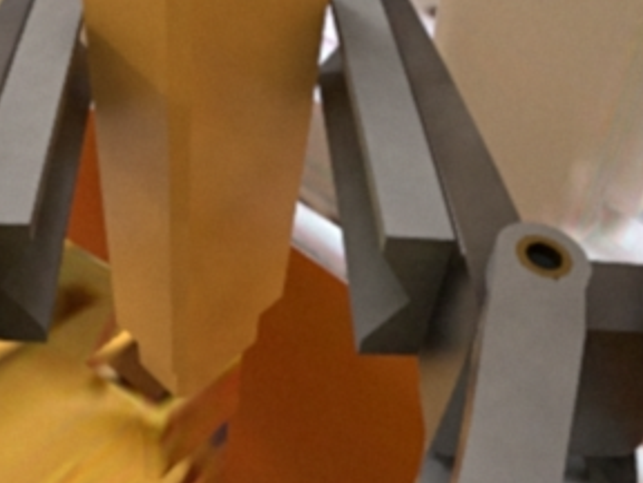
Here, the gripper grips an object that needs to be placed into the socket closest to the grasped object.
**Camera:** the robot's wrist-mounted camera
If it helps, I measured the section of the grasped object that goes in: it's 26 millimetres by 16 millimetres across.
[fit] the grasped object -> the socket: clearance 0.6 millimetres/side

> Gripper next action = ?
Swing the object's back end 13° to the far side, pivoting on its lower end. Roll it 5° counterclockwise, as seen from its back end. Shift the object 0.009 m left and 0.008 m to the far side. Then push it straight in.
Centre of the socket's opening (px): [163, 349]
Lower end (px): [198, 347]
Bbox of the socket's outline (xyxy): [101, 306, 224, 398]
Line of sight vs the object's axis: 30°
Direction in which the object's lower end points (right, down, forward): [0.03, 0.52, 0.85]
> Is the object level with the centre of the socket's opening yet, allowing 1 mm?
No
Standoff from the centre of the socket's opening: 0.009 m
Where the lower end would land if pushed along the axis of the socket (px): [198, 373]
